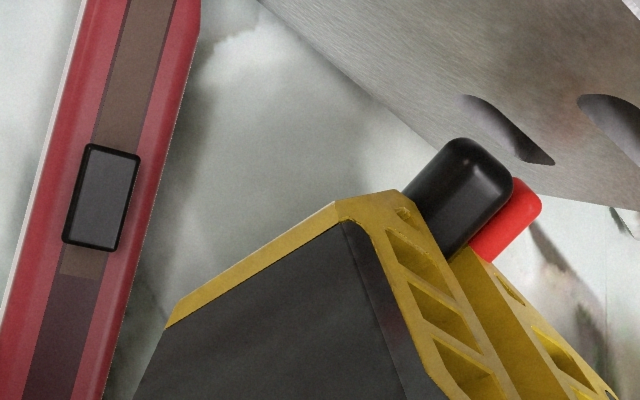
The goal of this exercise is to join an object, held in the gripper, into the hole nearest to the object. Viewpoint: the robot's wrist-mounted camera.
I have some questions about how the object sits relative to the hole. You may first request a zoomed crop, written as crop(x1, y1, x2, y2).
crop(370, 80, 600, 310)
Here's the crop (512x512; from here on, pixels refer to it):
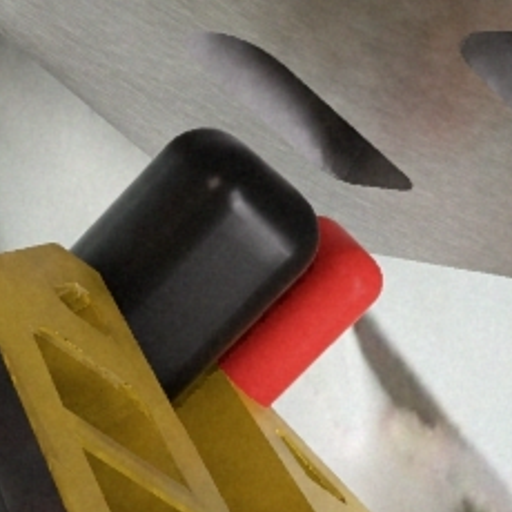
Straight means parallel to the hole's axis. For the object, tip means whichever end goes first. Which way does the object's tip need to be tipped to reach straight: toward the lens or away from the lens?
Away from the lens, by 19°.
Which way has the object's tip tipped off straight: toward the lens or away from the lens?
Toward the lens, by 19°.
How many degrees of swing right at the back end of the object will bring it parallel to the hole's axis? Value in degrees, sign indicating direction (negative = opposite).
13
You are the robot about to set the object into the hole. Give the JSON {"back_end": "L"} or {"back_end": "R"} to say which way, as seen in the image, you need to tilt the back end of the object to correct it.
{"back_end": "R"}
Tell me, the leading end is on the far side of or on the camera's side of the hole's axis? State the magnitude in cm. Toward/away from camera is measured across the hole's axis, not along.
Camera's side, 0.1 cm
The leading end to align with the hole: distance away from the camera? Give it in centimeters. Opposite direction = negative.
0.1
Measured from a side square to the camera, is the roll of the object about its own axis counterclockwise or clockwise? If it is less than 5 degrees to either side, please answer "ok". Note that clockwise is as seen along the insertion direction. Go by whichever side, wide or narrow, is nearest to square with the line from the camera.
Clockwise
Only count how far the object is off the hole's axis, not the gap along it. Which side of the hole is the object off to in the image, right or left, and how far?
Right, 4 mm
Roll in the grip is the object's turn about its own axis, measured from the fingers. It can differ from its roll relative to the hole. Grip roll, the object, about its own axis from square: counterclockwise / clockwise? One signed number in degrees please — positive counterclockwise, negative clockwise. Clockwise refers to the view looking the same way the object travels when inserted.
5
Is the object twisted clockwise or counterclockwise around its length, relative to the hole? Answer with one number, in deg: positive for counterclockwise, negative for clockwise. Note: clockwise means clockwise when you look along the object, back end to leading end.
-1
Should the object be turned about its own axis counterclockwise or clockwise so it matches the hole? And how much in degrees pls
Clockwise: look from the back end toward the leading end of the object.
Counterclockwise, 1 degree
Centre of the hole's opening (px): (294, 112)
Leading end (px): (301, 193)
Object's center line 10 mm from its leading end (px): (209, 287)
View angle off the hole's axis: 71 degrees
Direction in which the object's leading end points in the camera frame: [0.65, -0.72, -0.23]
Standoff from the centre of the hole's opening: 0.5 cm
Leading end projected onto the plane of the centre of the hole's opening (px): (337, 134)
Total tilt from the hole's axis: 23 degrees
